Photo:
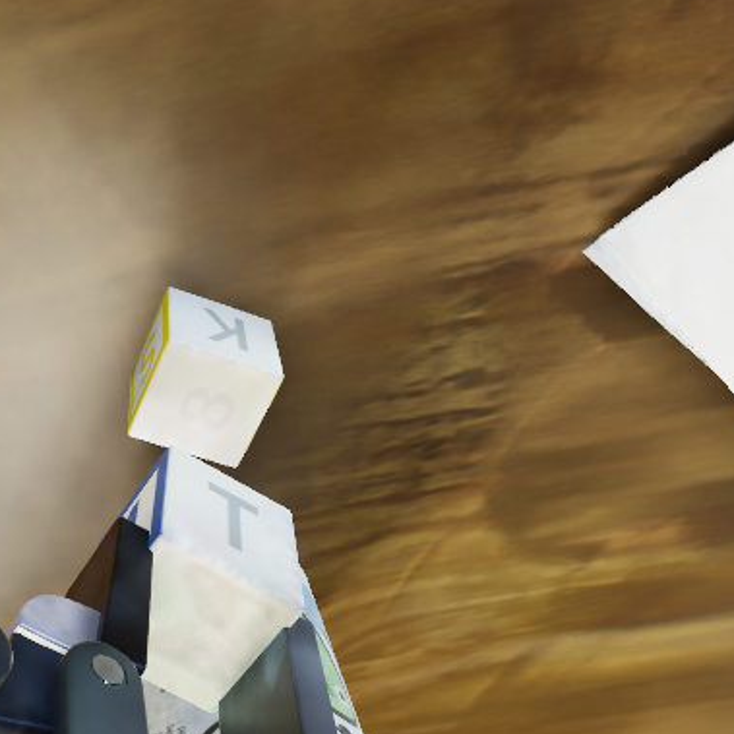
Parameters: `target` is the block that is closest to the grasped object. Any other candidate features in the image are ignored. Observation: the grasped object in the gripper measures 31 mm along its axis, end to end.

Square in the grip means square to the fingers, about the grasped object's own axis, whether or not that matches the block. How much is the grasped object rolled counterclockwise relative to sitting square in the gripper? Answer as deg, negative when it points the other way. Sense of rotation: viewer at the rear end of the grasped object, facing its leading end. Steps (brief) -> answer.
Across its leading end, its midline runs from (131, 494) to (253, 560)
Square in the fingers, that would run from (131, 493) to (252, 560)
So it's rolled about 0°
So: 0
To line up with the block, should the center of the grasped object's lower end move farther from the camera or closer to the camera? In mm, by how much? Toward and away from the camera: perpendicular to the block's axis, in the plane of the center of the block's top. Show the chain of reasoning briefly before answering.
Leading end at (193, 527), block at (204, 407)
Gap along the axis ≈ 34.7 mm
Pushed straight on, it lands at (188, 432)
Its miss has a component of 23.8 px farther from the camera
Scale that way ≈ 3.44 px/mm
Offset = 23.8 / 3.44 = 6.9 mm
So: closer, 6.9 mm
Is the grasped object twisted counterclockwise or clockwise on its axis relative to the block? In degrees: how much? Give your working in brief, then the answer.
Across its leading end, its midline runs from (131, 494) to (253, 560)
Matched to the block, that would run from (126, 504) to (259, 550)
So it's rolled about 10° clockwise
So: clockwise, 10 degrees
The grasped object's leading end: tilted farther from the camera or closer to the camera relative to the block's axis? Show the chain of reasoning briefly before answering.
Leading end at (193, 527)
30 mm back along its center line: (190, 624)
If it were straight, that would be at (199, 639)
The difference has a component of 14.3 px closer to the camera
At about 3.97 px/mm, that's 14.3 / 3.97 = 3.6 mm
Its rear end leans asin(3.6 / 30) = 7° that way, so its leading end points farther from the camera
So: farther
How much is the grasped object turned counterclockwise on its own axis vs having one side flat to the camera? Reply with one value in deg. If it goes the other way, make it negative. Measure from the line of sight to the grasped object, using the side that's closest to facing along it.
-31
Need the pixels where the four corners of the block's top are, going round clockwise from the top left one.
(168, 337), (286, 376), (237, 471), (125, 437)
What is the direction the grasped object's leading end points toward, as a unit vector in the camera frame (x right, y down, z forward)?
[0.05, -0.40, 0.92]
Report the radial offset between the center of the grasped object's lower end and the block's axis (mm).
8.2 mm
